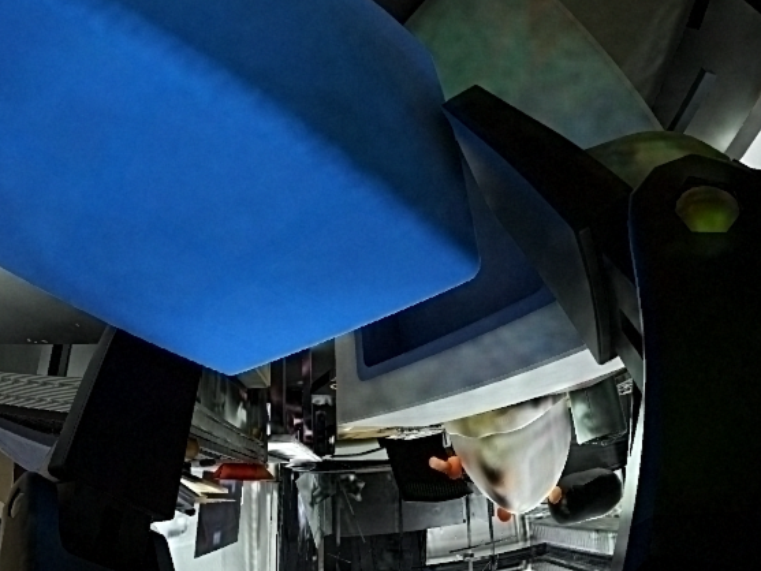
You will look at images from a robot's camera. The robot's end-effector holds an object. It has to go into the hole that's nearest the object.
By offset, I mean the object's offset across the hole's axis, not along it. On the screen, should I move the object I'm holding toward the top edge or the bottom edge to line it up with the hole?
top

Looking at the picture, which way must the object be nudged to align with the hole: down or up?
Up

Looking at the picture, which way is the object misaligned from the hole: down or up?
Down

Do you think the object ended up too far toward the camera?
Yes

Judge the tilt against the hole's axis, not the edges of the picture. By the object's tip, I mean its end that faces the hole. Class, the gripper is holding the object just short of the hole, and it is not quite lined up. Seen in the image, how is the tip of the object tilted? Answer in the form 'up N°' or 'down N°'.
down 13°
